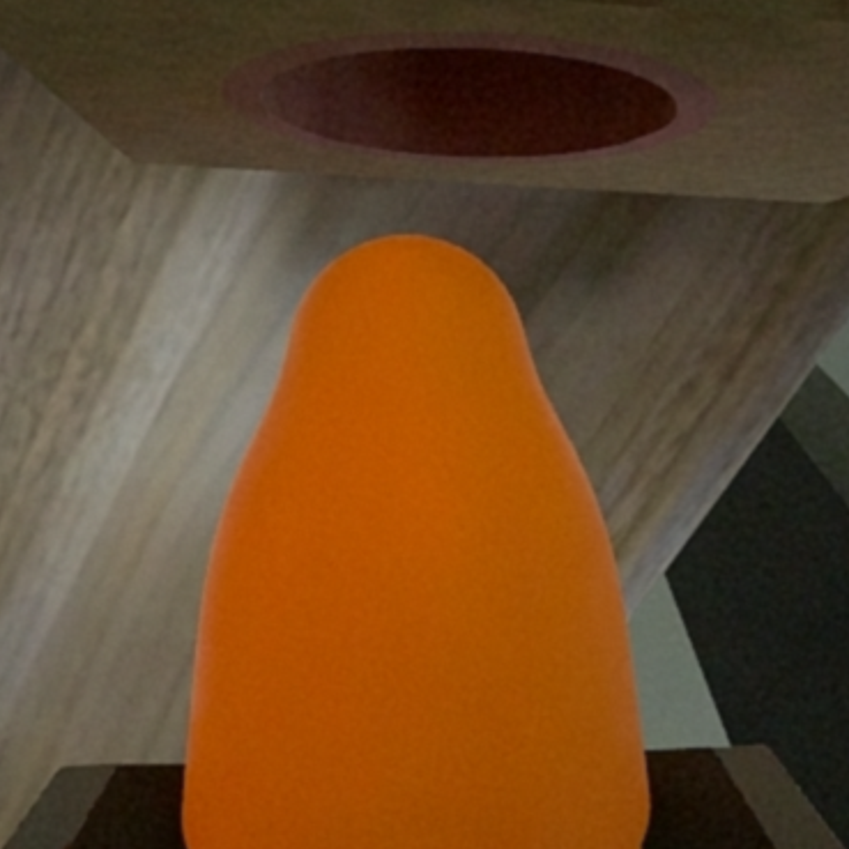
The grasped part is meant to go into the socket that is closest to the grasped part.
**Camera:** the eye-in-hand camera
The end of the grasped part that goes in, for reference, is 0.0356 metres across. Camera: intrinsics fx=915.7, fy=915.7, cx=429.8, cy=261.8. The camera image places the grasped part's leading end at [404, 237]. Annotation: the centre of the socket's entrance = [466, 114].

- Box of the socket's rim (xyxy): [261, 47, 677, 157]
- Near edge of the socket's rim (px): [477, 48]
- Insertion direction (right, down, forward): [0.04, -0.99, 0.09]
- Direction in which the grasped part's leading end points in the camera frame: [-0.03, -0.99, 0.16]
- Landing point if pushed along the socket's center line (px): [409, 116]
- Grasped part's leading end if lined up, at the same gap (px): [462, 237]

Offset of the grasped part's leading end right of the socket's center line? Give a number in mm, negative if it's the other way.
-5.2

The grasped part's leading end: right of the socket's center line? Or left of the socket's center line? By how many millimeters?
5.2 mm left

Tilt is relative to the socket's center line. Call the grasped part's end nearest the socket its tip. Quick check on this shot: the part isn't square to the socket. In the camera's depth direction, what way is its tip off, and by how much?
Away from the camera, 4°

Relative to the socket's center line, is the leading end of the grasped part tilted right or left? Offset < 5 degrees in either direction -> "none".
none

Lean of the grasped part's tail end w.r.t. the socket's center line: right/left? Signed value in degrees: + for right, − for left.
4
